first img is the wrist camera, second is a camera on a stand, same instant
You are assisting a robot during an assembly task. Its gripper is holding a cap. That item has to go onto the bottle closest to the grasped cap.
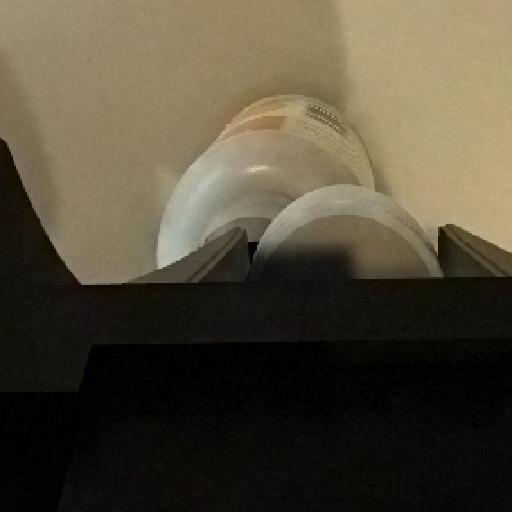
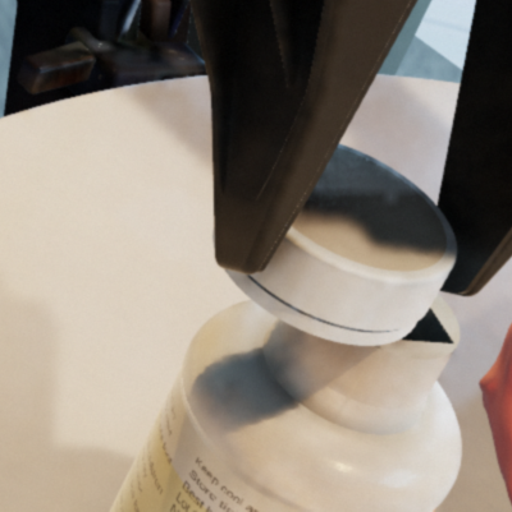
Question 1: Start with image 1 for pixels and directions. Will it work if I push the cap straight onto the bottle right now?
Not yet. Shift the cap 1.85 cm left and 0.93 cm farther from the camera. Then push it straight on.
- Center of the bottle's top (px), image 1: (254, 294)
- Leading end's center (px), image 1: (346, 285)
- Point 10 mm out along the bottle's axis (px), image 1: (247, 315)
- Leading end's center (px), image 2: (317, 269)
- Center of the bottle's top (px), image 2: (384, 302)
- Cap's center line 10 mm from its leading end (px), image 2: (341, 223)
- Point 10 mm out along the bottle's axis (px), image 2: (407, 259)
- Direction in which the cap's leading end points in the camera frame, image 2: [-0.41, 0.78, 0.47]
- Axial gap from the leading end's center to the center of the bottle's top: 0.85 cm
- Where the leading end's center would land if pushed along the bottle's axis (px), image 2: (297, 307)
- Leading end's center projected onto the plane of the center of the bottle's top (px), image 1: (346, 269)

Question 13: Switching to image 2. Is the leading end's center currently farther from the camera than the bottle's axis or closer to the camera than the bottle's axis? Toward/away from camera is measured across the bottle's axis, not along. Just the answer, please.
Closer

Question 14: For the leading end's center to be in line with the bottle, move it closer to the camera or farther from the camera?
Farther
